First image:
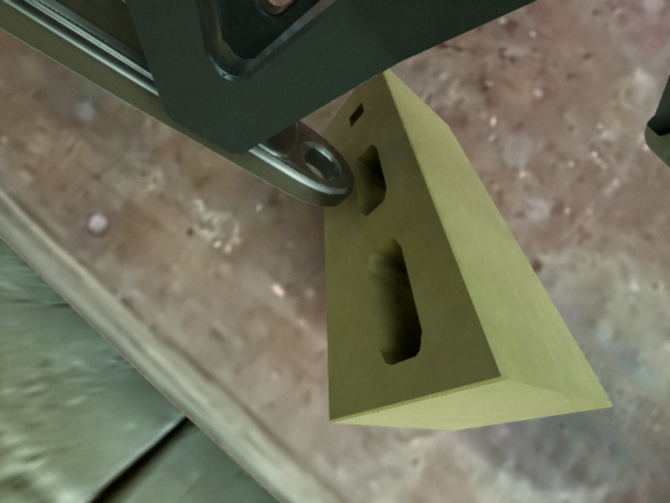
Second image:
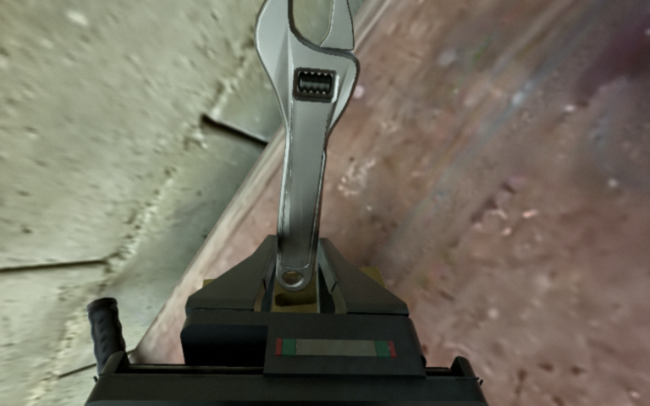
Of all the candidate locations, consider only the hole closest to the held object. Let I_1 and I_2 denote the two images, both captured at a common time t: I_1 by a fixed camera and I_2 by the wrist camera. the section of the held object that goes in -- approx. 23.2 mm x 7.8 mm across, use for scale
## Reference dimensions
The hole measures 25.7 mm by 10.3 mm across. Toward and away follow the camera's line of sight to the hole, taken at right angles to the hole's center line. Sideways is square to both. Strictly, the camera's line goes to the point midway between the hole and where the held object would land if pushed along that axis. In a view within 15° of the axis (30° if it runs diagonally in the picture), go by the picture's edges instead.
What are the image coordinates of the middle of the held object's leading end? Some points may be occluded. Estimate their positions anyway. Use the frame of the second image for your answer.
(292, 289)
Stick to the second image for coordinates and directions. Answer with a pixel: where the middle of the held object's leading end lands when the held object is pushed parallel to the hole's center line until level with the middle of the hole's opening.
(292, 292)
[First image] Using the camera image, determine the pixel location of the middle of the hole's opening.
(368, 178)
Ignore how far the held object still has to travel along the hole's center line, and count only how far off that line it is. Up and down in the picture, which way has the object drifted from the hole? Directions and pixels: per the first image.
Down
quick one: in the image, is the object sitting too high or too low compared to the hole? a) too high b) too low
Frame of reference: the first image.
b
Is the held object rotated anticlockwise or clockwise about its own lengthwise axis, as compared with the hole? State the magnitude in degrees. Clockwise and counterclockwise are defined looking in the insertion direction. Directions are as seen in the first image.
Clockwise, 5 deg
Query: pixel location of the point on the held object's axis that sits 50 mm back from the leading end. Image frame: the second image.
(299, 222)
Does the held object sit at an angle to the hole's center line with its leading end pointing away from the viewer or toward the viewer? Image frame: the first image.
Toward
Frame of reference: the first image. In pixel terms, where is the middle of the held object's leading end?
(350, 190)
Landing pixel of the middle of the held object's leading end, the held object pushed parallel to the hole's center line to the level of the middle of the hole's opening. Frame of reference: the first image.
(356, 194)
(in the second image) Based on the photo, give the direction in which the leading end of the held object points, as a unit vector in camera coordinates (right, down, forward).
[-0.12, 0.84, 0.53]
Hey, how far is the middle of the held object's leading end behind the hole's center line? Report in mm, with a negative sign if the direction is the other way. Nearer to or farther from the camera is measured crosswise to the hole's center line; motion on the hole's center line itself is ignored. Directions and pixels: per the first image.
1
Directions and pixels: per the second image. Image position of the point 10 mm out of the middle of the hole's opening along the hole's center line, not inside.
(296, 286)
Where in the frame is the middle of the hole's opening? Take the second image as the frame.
(296, 298)
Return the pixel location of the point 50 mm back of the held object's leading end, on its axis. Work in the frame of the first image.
(162, 70)
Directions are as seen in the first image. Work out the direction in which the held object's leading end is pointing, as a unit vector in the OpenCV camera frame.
[0.80, 0.40, 0.44]
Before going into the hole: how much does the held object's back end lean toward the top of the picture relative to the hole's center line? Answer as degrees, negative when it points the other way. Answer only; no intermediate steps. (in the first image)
1
